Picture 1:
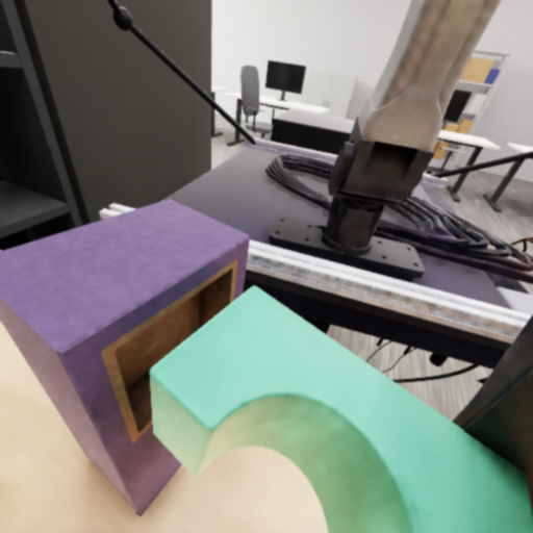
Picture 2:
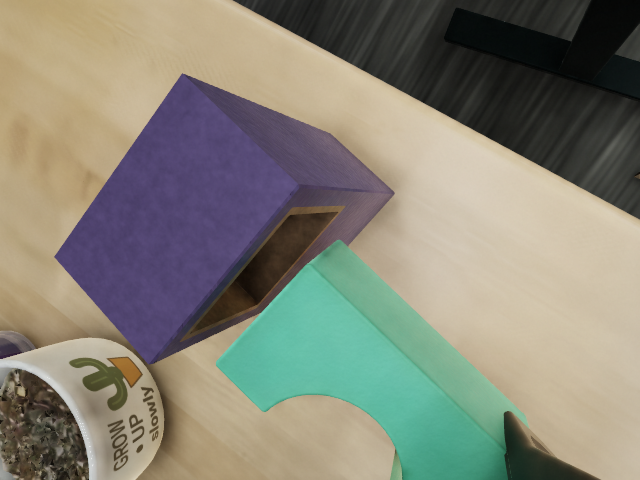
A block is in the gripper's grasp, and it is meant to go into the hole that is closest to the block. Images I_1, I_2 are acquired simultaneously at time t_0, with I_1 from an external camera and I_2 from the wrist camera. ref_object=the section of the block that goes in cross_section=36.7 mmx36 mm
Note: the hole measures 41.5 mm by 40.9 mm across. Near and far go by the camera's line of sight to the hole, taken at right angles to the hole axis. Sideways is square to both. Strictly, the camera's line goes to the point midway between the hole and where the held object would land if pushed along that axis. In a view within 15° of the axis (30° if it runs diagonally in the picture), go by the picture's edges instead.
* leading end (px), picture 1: (203, 356)
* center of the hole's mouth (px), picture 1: (187, 347)
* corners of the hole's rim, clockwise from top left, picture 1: (113, 350), (232, 267), (225, 345), (138, 433)
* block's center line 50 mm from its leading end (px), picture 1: (358, 489)
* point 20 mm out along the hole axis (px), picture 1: (237, 383)
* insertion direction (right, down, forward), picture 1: [-0.83, -0.41, 0.36]
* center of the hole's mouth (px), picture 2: (271, 267)
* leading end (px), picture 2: (281, 295)
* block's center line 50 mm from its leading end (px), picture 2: (415, 426)
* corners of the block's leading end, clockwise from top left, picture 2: (307, 262), (339, 237), (262, 319), (212, 364)
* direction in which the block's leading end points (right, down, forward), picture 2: [-0.72, -0.69, 0.06]
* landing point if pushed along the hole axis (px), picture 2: (260, 273)
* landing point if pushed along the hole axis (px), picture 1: (182, 341)

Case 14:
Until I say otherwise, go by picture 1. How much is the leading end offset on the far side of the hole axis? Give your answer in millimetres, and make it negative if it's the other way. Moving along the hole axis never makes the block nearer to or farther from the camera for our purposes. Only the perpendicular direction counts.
-5.1

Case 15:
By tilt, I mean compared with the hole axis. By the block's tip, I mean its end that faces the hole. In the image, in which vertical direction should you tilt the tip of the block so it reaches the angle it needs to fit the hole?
Down

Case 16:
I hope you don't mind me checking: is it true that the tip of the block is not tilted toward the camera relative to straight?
No

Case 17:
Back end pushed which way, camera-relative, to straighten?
Toward the camera.

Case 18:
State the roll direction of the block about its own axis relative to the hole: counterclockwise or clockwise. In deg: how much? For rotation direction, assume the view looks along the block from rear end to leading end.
counterclockwise, 1°

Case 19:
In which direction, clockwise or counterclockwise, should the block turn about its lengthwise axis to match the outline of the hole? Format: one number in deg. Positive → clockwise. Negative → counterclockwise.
1

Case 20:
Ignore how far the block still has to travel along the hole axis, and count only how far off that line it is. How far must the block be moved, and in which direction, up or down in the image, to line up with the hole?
0.6 mm down

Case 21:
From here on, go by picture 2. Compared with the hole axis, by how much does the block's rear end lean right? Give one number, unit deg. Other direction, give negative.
1
